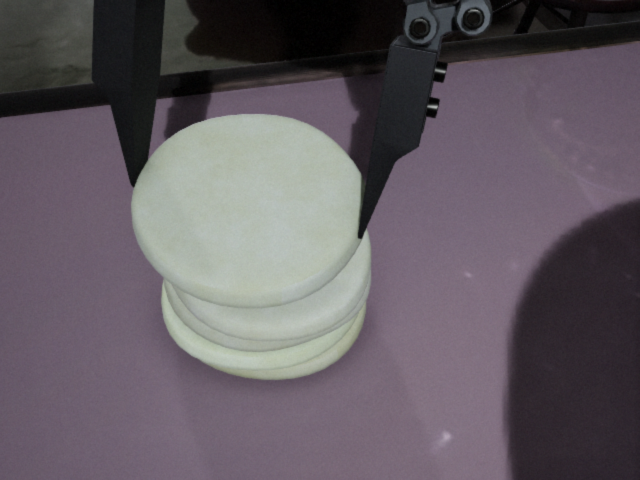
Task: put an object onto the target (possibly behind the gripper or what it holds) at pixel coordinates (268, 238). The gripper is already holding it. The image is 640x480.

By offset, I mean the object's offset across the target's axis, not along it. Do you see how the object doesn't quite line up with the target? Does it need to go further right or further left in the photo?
It needs to go further right.

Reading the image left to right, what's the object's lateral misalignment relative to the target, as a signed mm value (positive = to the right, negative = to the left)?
-6 mm

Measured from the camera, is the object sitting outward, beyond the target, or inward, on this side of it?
Inward

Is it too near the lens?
Yes
